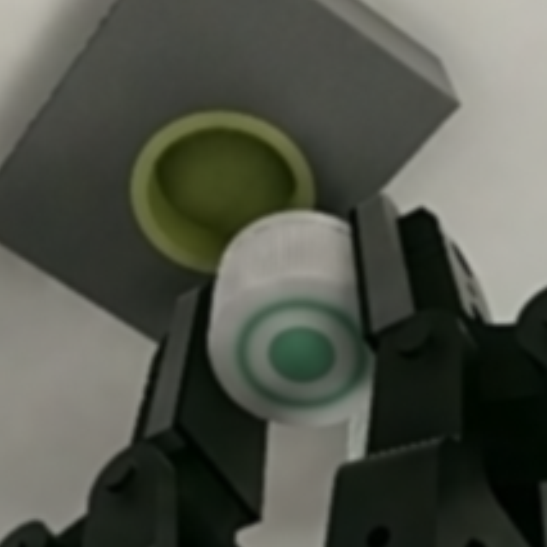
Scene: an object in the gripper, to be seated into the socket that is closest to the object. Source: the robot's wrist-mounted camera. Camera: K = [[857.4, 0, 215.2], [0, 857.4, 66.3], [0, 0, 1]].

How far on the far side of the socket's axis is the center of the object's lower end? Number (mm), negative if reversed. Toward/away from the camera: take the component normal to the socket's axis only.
0.3
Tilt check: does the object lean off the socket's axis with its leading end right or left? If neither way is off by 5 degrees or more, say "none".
none
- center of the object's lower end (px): (301, 283)
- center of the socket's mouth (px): (222, 196)
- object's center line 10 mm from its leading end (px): (301, 318)
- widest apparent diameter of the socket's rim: 152 px
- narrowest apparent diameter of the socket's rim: 133 px
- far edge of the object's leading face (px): (294, 352)
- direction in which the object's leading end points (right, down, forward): [0.09, -0.34, 0.94]
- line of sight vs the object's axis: 34 degrees
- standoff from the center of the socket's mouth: 28.7 mm
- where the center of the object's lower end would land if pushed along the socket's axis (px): (299, 203)
